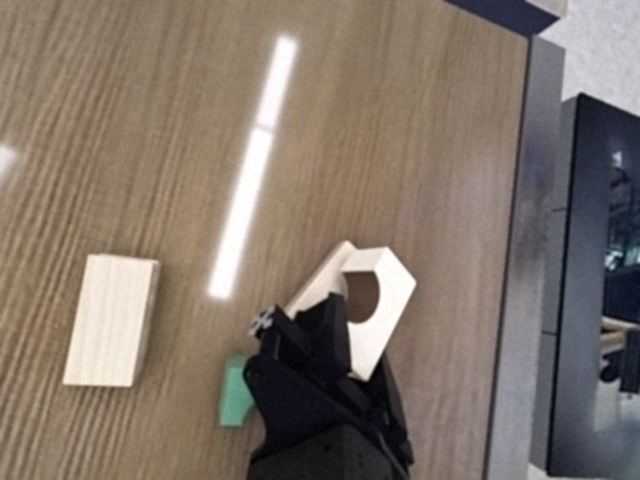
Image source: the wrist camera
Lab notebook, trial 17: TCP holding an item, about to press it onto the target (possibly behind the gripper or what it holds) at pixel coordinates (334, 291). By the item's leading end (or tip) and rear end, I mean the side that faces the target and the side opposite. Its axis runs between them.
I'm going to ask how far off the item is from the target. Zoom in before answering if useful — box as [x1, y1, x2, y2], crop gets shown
[240, 220, 470, 450]
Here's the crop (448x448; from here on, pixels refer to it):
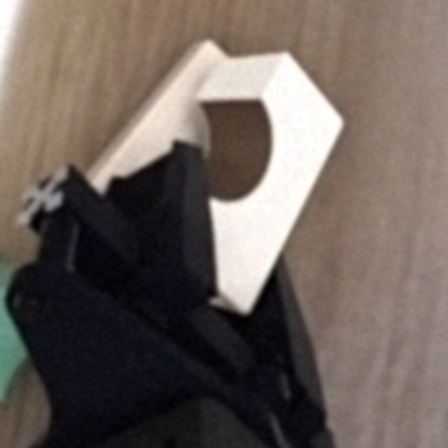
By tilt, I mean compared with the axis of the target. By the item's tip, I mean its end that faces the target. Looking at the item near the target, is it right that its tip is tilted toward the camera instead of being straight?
Yes
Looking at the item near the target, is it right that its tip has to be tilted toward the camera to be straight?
No
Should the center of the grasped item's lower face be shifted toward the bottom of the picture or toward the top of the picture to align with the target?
up
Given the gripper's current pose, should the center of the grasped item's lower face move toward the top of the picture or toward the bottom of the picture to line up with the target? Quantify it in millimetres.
8.0 mm up
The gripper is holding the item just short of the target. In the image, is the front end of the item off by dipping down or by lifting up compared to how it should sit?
down
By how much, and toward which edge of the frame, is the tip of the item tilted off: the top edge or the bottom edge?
6° toward the bottom edge
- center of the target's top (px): [184, 140]
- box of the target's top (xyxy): [87, 37, 272, 247]
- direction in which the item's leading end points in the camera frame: [-0.59, 0.09, 0.80]
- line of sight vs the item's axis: 40°
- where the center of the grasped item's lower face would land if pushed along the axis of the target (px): [182, 167]
